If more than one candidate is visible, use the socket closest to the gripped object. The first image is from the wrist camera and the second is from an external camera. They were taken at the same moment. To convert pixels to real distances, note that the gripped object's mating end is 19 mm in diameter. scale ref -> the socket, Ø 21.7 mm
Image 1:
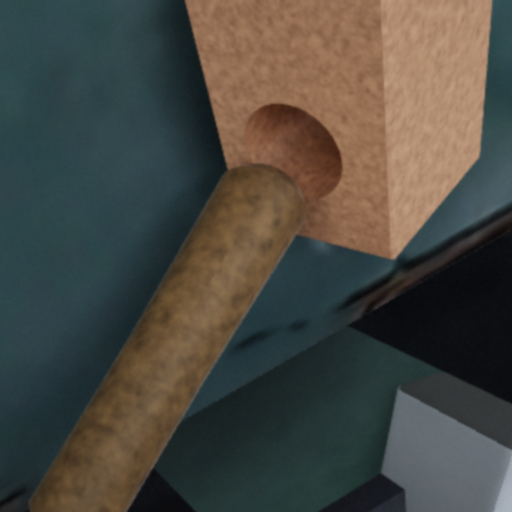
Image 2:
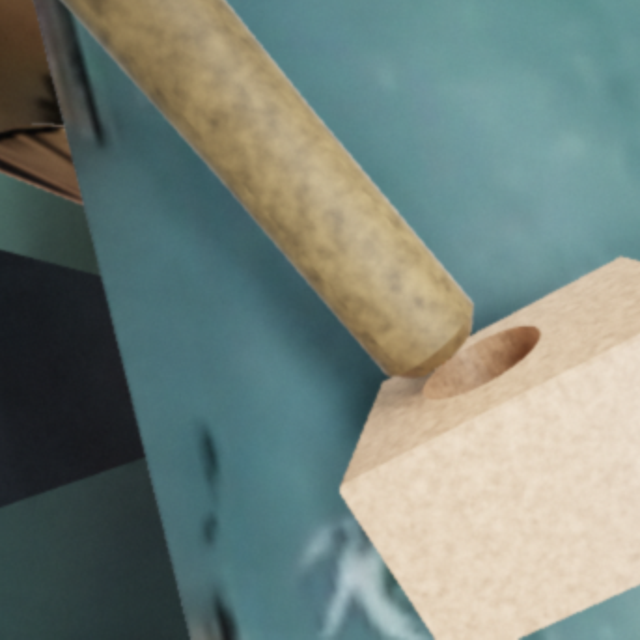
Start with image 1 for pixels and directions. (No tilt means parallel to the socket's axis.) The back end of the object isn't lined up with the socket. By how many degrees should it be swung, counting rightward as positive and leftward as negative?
-10°
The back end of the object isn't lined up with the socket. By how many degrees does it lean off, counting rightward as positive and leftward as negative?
+10°
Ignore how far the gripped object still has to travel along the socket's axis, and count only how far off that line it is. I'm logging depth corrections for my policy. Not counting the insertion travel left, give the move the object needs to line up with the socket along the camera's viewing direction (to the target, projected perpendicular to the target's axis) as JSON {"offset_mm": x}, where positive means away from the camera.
{"offset_mm": -6.3}
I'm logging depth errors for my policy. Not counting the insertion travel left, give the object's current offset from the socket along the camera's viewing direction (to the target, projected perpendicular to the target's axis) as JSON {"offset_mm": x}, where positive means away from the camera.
{"offset_mm": 6.3}
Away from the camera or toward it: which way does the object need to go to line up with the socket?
toward
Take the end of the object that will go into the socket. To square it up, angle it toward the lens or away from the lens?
Away from the lens
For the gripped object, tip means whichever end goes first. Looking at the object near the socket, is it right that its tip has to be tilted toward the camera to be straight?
No
